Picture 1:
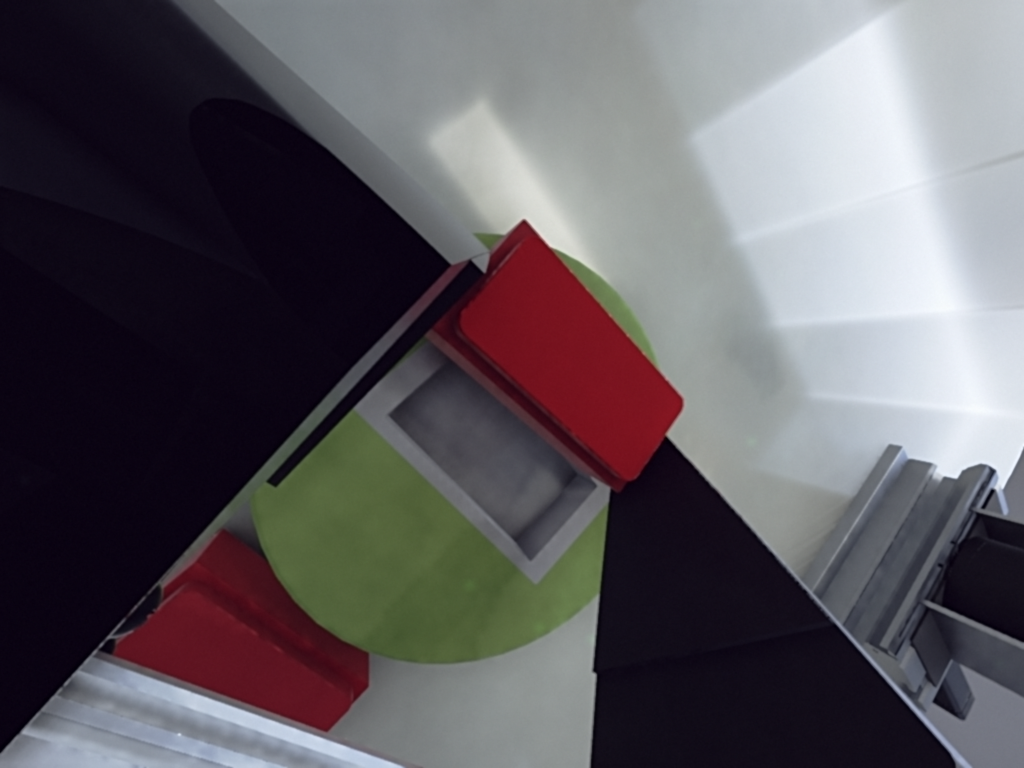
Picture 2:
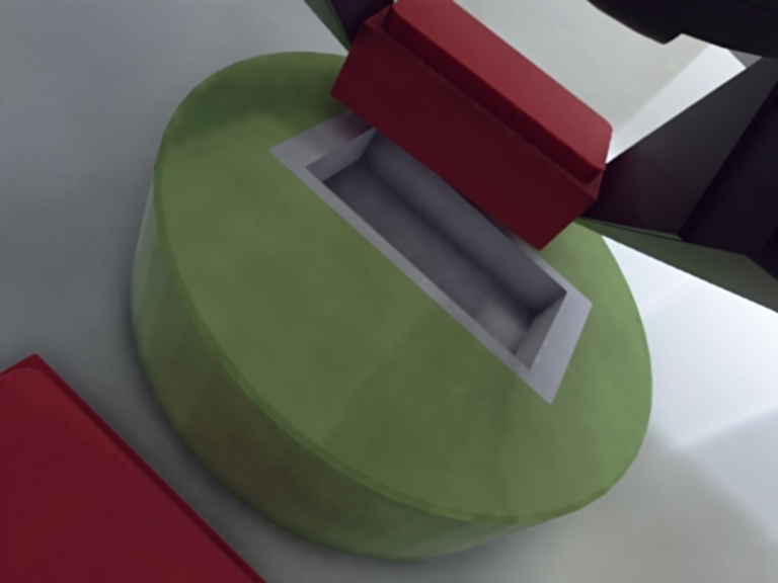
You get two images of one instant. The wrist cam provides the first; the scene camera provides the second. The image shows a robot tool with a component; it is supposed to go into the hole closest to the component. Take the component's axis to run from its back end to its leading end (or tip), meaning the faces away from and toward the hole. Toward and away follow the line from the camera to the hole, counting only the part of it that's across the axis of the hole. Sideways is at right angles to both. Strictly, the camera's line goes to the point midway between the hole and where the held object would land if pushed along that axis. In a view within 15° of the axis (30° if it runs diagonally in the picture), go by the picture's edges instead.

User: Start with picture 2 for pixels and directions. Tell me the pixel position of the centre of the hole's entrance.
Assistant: (447, 234)
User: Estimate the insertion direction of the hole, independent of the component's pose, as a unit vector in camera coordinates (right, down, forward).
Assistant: [-0.46, 0.54, 0.70]
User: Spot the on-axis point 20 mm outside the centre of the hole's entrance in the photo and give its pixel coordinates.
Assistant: (499, 175)
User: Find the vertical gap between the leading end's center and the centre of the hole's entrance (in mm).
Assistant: 4.5
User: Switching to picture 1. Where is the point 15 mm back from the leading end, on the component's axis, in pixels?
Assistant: (567, 367)
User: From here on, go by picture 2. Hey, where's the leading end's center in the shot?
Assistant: (455, 147)
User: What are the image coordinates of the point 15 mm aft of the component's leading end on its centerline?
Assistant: (488, 102)
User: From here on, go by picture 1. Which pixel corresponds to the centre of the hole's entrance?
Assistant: (504, 455)
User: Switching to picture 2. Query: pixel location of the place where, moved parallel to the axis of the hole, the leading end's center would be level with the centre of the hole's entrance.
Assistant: (446, 159)
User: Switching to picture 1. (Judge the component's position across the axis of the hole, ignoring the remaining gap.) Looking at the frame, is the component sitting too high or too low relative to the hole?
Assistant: Too high
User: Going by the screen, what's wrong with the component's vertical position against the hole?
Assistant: It's high
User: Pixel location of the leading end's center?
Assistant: (541, 365)
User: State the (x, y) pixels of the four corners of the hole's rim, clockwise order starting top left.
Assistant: (383, 416), (475, 335), (598, 486), (530, 562)
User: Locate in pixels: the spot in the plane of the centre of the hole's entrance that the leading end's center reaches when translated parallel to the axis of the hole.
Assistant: (534, 364)
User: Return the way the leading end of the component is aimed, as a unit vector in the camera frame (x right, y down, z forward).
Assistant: [-0.36, -0.09, 0.93]
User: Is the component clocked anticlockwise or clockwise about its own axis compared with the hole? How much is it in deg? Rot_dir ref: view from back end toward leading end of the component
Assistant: 8.3° anticlockwise
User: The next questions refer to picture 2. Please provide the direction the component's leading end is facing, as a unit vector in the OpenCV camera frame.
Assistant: [-0.45, 0.54, 0.71]
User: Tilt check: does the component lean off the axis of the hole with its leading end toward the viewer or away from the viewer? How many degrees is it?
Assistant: 0.9° away
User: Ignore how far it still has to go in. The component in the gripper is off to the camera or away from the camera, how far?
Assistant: Away from the camera, 25.9 mm.
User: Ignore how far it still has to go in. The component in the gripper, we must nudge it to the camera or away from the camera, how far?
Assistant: To the camera, 25.9 mm.
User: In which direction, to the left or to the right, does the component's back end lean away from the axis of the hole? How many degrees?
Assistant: 0.5° left
